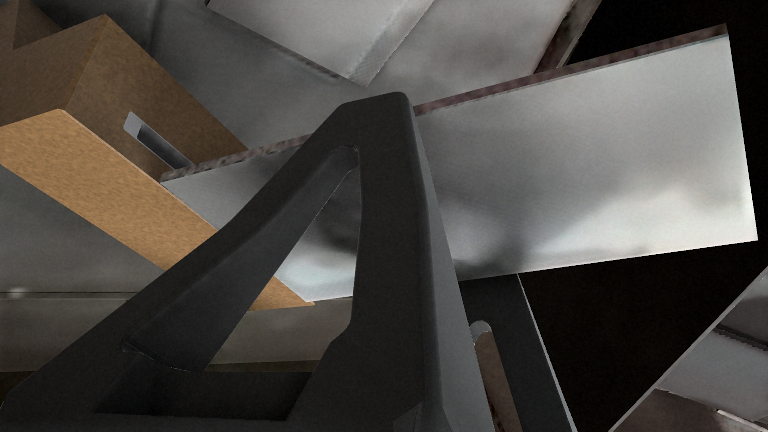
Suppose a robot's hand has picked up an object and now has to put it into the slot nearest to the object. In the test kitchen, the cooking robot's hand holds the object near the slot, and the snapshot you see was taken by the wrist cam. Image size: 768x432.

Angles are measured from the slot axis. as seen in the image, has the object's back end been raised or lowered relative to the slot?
it's been raised.
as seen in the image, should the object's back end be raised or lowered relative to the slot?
it should be lowered.
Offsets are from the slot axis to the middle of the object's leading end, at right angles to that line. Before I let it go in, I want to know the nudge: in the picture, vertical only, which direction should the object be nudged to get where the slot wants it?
Up
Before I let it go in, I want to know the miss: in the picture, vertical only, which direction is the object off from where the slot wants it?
Down
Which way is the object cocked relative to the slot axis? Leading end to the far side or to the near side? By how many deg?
2° to the near side
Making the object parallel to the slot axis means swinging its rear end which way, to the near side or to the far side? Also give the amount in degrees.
2° to the near side
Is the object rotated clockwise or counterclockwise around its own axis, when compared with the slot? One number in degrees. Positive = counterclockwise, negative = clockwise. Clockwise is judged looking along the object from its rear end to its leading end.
-1
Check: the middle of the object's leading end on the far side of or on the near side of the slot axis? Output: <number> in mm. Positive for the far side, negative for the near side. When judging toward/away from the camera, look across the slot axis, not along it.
0
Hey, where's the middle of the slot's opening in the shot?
(228, 203)
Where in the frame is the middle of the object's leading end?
(243, 245)
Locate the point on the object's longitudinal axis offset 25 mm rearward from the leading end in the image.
(326, 229)
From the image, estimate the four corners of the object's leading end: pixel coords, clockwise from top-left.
(163, 172), (307, 293), (306, 302), (159, 182)
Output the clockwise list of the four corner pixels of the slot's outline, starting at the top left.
(142, 122), (298, 253), (295, 266), (136, 138)
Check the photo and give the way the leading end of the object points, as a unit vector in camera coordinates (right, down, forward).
[-0.88, 0.17, 0.44]
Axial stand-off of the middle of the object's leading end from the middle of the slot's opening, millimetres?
2 mm
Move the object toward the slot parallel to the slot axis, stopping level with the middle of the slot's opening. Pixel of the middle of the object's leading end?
(236, 246)
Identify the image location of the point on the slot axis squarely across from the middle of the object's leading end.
(235, 202)
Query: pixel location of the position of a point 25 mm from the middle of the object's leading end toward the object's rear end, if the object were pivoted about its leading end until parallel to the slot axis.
(325, 232)
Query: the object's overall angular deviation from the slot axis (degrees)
3
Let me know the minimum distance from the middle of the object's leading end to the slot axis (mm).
11
